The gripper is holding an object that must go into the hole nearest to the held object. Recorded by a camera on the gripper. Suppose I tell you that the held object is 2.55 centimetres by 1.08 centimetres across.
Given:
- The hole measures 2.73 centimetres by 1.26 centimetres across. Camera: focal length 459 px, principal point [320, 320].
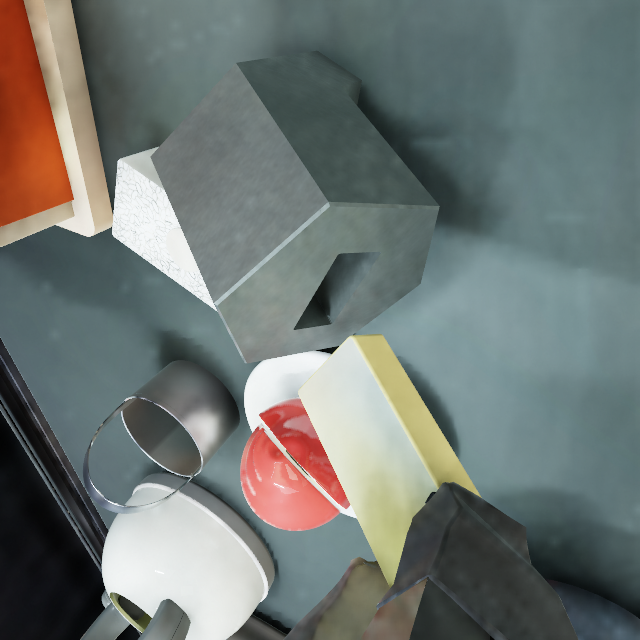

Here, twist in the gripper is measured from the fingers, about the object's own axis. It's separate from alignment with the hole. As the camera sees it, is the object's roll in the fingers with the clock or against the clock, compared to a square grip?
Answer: with the clock
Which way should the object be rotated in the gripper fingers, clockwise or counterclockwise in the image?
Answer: Counterclockwise
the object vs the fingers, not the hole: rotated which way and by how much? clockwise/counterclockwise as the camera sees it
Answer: clockwise, 2°
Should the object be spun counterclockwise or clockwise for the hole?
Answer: Counterclockwise
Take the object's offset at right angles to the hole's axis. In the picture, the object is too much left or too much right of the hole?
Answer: Too much left
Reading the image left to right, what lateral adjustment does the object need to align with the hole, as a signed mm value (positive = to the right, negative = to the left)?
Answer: +8.0 mm
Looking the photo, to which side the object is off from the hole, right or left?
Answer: Left
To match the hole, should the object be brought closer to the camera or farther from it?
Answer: Closer
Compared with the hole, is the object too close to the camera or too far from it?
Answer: Too far
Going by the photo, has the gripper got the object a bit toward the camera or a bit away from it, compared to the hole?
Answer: A bit away from the camera, 11.3 mm.
